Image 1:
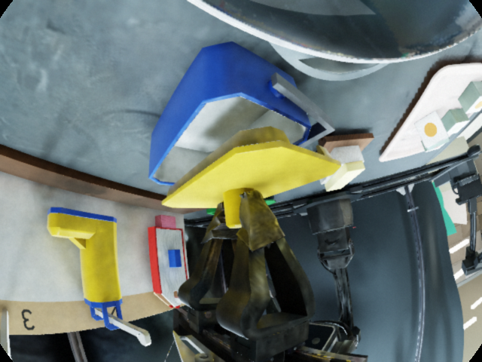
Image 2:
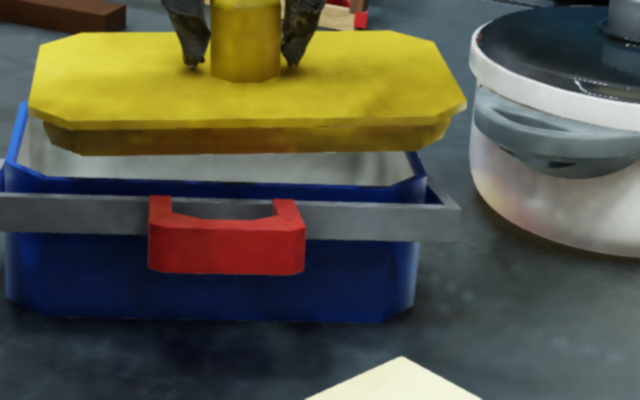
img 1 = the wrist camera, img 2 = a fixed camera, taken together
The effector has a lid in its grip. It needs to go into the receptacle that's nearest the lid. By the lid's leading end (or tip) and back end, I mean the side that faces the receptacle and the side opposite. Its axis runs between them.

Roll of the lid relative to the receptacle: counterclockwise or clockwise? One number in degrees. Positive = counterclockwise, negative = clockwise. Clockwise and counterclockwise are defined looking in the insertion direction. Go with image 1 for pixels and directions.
1
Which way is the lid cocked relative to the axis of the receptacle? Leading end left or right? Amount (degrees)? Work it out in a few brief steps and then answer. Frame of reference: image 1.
Leading end at x=236, y=173
10 mm back along its center line: x=238, y=187
If it were straight, that would be at x=238, y=187
The difference has a component of 0.1 px left
At about 1.52 px/mm, that's 0.1 / 1.52 = 0.1 mm
Its back end leans asin(0.1 / 10) = 1° that way, so its leading end points right
So: Right, 1 deg
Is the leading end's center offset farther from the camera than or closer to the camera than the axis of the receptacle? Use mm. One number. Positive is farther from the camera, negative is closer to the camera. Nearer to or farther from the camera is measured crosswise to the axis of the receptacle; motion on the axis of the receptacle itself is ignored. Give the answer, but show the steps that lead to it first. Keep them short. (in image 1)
Image 1: leading end at x=236, y=173, receptacle at x=218, y=160
Image 2: leading end at x=244, y=112, receptacle at x=216, y=137
Let g be the gap along the axis, d the offset away from image 1's camera, and s the offset to the right in image 1
s ≈ 11.7 mm
In image 1 it looks 9.7 mm out along the axis: 0.9 g + 0.43 d - 0.02 s = 9.7
In image 2 it looks 8.1 mm across the axis (right is positive): -0.78 d + 0.63 s = 8.1
Solving: g = 11.5 mm, d = -0.9 mm
So: -0.9
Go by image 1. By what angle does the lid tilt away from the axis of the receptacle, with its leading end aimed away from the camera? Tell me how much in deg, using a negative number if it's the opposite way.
-3
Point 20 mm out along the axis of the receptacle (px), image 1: x=220, y=187
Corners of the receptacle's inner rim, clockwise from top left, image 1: x=219, y=88, x=316, y=133, x=218, y=189, x=149, y=182
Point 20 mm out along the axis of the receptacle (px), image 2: x=219, y=74
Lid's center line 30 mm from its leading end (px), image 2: x=245, y=15
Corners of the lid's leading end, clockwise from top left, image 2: x=60, y=77, x=411, y=73, x=450, y=151, x=47, y=158
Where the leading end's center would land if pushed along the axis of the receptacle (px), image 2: x=242, y=148
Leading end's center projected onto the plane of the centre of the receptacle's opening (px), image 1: x=234, y=157
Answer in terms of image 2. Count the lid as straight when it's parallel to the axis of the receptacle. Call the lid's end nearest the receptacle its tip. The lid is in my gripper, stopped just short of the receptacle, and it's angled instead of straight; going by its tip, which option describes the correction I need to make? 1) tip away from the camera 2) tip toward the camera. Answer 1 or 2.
2
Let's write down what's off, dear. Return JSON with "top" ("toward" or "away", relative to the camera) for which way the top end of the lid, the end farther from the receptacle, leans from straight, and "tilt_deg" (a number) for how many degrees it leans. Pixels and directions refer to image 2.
{"top": "toward", "tilt_deg": 2}
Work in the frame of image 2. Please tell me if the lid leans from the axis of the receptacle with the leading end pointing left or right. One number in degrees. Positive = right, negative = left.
3
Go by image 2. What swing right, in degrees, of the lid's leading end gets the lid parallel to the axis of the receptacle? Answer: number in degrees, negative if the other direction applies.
-3
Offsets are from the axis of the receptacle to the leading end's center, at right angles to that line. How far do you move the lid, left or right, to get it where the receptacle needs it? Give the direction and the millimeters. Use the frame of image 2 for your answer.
8.2 mm left
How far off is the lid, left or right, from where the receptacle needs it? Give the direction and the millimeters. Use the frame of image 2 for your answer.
8.2 mm right
